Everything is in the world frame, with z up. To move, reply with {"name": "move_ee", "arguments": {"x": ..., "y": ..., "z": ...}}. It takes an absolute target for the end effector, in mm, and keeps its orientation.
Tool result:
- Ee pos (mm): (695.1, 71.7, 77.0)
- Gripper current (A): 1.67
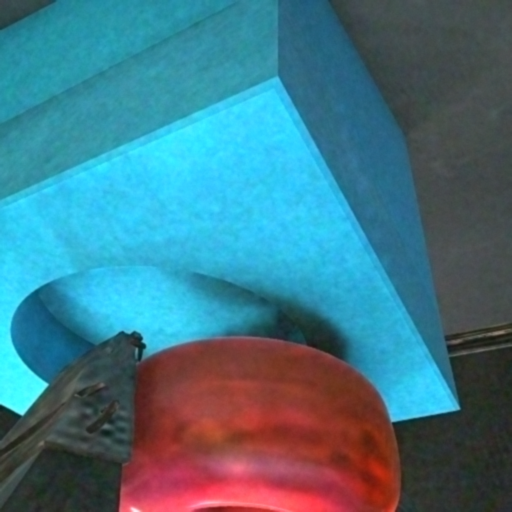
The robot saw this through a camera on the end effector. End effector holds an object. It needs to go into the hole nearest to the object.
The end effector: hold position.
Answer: {"name": "move_ee", "arguments": {"x": 695.1, "y": 71.7, "z": 77.0}}
